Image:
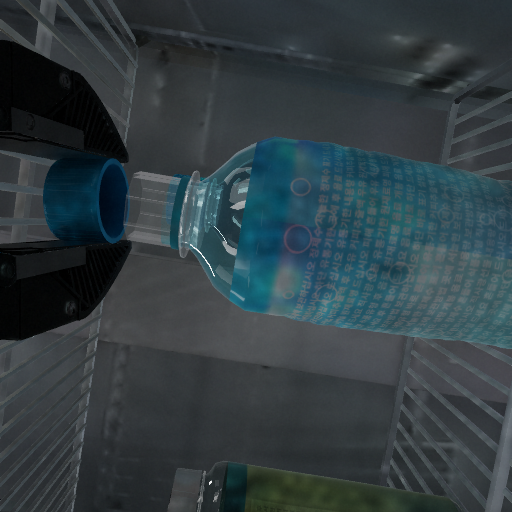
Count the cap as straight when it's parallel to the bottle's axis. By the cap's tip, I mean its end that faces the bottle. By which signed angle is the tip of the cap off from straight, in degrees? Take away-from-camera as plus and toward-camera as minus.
-6°
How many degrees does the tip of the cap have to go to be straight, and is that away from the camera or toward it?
6°, away from the camera
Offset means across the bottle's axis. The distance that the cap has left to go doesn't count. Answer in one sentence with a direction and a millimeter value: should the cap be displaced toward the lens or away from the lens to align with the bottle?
It should be displaced 3.1 mm toward the lens.
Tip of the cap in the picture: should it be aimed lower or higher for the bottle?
lower
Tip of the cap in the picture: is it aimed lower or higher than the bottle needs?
higher
